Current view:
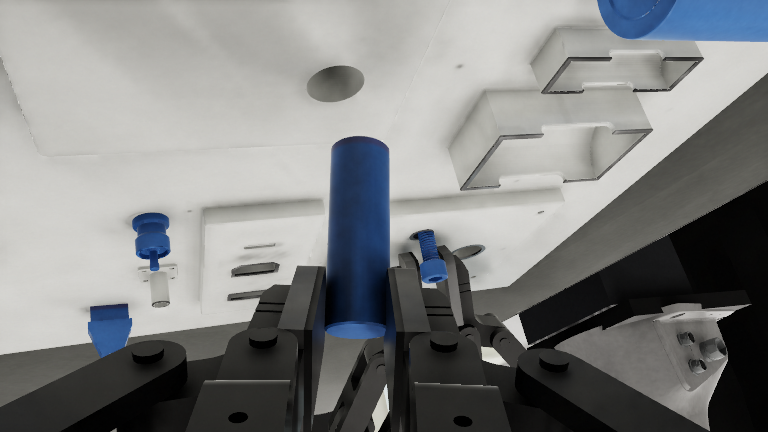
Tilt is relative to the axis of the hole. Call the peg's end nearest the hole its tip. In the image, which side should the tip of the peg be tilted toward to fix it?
Left
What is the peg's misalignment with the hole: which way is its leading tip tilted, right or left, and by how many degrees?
Right, 12.8 degrees
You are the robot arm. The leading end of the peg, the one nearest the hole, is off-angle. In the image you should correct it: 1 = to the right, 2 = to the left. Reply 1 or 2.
2
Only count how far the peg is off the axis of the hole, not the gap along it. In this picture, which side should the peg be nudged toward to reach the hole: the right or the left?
It should be nudged toward the left.
